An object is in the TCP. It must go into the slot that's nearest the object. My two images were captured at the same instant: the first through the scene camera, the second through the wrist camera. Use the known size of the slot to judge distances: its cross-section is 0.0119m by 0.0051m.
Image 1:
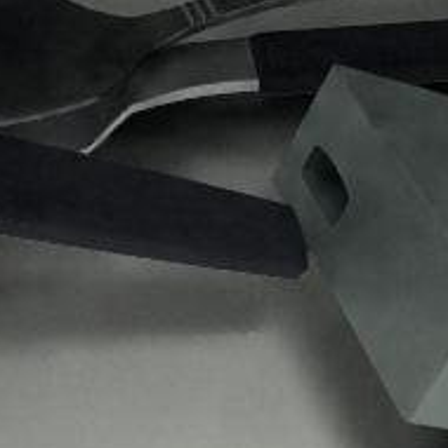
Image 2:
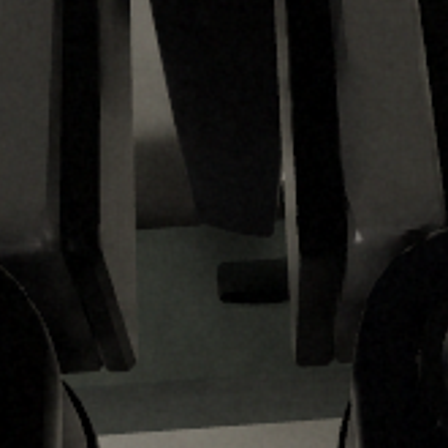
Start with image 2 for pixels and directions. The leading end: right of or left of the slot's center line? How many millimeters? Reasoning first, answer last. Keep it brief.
Leading end at [237, 221], slot at [265, 281]
Gap along the axis ≈ 0.9 mm
Pushed straight in, it lands at [237, 224]
Its miss has a component of 26.1 px left
Scale that way ≈ 8.1 px/mm
Offset = 26.1 / 8.1 = 3.2 mm
Answer: 3.2 mm left
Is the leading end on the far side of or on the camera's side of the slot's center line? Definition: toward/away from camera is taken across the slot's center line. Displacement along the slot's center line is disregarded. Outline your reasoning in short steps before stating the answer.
Image 2: leading end at [237, 221], slot at [265, 281]
Image 1: leading end at [301, 243], slot at [325, 183]
Let g be the gap along the axis, d the offset away from image 2's camera, and s the offset to the right in image 2
s ≈ -3.2 mm
In image 2 it looks 6.8 mm out along the axis: 0.27 g + 0.96 d + 0.03 s = 6.8
In image 1 it looks 1.1 mm out along the axis: 0.85 g + 0.26 d + 0.46 s = 1.1
Solving: g = 0.9 mm, d = 6.9 mm
Answer: far side
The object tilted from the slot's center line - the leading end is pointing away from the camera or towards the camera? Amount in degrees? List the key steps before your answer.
If it were straight, the object would be seen about 18° from end-on
It's seen about 19° from end-on
Its back end leans 19 - 18 = 1° away from the camera, so its leading end points towards the camera
Answer: 1° towards
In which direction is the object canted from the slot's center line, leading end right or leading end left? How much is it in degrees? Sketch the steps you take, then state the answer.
Leading end at [237, 221]
50 mm back along its center line: [223, 40]
If it were straight, that would be at [225, 43]
The difference has a component of 1.4 px left
At about 10.56 px/mm, that's 1.4 / 10.56 = 0.1 mm
Its back end leans asin(0.1 / 50) = 0° that way
Answer: 0°
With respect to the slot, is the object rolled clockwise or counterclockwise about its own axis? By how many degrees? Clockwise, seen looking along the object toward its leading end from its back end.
16° clockwise
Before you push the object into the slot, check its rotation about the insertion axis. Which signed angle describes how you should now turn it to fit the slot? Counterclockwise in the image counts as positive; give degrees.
+16°
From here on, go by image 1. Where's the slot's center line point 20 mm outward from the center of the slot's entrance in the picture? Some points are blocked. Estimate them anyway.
[178, 148]
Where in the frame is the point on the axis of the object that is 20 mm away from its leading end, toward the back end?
[153, 212]
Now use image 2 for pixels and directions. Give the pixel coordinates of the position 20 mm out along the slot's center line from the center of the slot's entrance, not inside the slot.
[265, 226]
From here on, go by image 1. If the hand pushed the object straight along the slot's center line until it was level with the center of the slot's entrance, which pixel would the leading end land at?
[307, 244]
